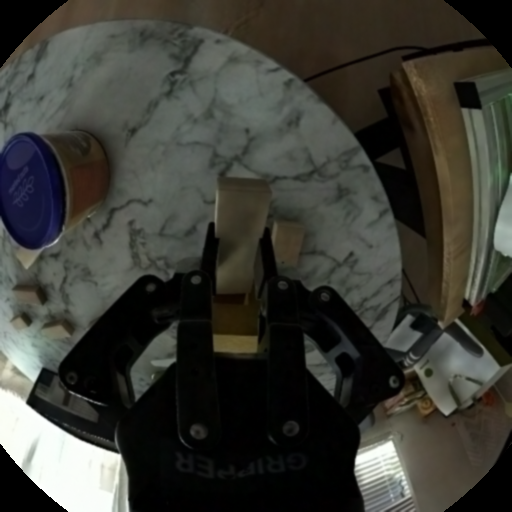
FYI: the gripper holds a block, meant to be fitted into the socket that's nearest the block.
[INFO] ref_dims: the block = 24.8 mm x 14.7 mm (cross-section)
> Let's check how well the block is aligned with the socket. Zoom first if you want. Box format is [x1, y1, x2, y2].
[130, 160, 310, 340]
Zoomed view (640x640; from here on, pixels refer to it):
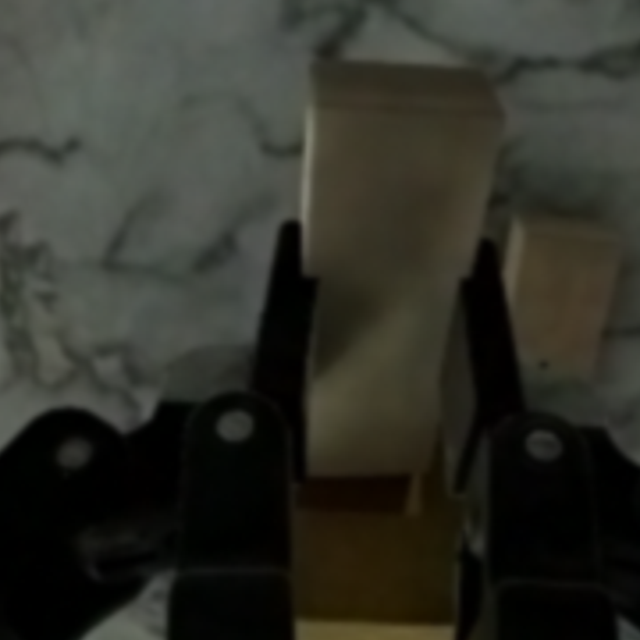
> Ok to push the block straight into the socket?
No. Tilt the block's tail end 3° toward the viewer, pivoting on its leading end. Turn it 6° clockwise, as seen from its tail end. Shift the block 3.0 mm toward the viewer. Then slide it straight in.
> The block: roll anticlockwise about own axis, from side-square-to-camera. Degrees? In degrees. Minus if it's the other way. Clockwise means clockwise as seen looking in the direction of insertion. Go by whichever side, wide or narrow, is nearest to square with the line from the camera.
10
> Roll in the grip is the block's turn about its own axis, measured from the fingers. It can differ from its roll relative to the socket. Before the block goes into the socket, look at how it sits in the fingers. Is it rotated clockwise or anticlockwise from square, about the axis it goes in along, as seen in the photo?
It's rotated anticlockwise from square.
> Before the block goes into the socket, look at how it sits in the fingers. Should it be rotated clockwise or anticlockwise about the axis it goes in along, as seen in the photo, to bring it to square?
It should be rotated clockwise.
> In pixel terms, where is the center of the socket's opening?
[355, 478]
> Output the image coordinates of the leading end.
[361, 446]
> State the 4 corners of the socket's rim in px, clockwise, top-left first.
[293, 442], [418, 450], [421, 515], [288, 508]
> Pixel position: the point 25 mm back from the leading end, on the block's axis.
[371, 355]
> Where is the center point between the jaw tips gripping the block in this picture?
[382, 271]
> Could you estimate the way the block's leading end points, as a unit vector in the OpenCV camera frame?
[-0.15, 0.72, 0.68]
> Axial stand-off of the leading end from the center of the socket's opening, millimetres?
6.7 mm
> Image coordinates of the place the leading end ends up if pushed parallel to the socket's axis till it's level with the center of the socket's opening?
[358, 466]
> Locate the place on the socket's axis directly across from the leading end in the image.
[358, 459]
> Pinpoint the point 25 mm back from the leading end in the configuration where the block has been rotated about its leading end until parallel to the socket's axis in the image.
[372, 360]
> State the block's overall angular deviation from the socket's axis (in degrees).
3°
